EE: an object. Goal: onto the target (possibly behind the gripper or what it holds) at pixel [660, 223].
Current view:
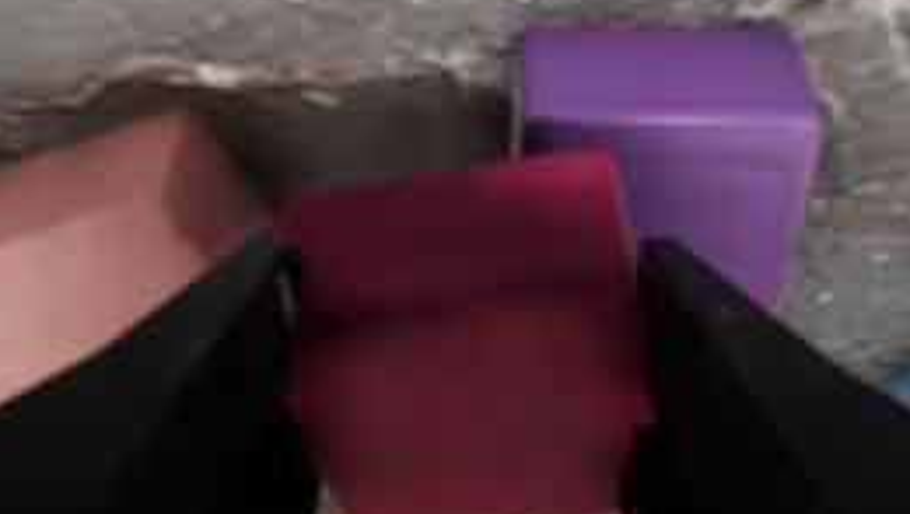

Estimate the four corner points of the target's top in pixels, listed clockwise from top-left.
(521, 115), (830, 119), (782, 318), (511, 315)

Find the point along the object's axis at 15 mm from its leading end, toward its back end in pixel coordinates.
(479, 425)

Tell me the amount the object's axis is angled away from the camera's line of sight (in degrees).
48°

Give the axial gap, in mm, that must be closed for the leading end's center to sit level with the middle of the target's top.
10 mm

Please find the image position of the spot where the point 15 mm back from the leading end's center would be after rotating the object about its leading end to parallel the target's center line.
(479, 429)

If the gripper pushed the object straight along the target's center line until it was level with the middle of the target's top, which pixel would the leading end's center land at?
(478, 204)

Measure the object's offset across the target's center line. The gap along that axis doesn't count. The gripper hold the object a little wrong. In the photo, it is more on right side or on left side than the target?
Left side

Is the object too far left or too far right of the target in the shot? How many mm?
Left, 19 mm

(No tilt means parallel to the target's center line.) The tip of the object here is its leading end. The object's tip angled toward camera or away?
away

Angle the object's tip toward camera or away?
toward

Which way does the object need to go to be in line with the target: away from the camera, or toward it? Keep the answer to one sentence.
It needs to go away from the camera.

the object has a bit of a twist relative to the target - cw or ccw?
ccw

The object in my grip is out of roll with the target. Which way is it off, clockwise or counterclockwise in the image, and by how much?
Counterclockwise, by 13°.

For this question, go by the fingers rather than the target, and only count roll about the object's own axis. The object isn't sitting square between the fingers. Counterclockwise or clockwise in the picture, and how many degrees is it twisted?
Counterclockwise, 12°

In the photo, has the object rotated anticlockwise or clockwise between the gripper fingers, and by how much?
It has rotated 12° anticlockwise between the fingers.
